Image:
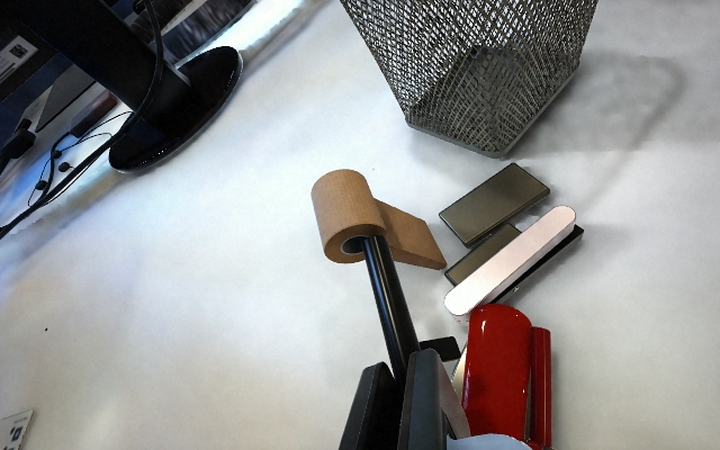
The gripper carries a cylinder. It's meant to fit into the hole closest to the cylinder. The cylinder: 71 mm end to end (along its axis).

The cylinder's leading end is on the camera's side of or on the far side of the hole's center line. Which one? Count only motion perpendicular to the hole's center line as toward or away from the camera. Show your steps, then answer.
Leading end at [373, 241], hole at [356, 245]
Gap along the axis ≈ 3.0 mm
Pushed straight in, it lands at [371, 234]
Its miss has a component of 5.4 px towards the camera
Scale that way ≈ 1.6 px/mm
Offset = 5.4 / 1.6 = 3.4 mm
Answer: camera's side
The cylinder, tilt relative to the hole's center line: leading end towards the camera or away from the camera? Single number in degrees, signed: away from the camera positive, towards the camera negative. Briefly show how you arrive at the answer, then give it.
Leading end at [373, 241]
30 mm back along its center line: [398, 329]
If it were straight, that would be at [404, 325]
The difference has a component of 2.0 px away from the camera
At about 1.1 px/mm, that's 2.0 / 1.1 = 1.8 mm
Its tail end leans asin(1.8 / 30) = 3° that way, so its leading end points towards the camera
Answer: -3
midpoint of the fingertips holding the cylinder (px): [413, 393]
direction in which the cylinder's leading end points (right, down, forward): [-0.21, -0.81, 0.55]
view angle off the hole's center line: 56°
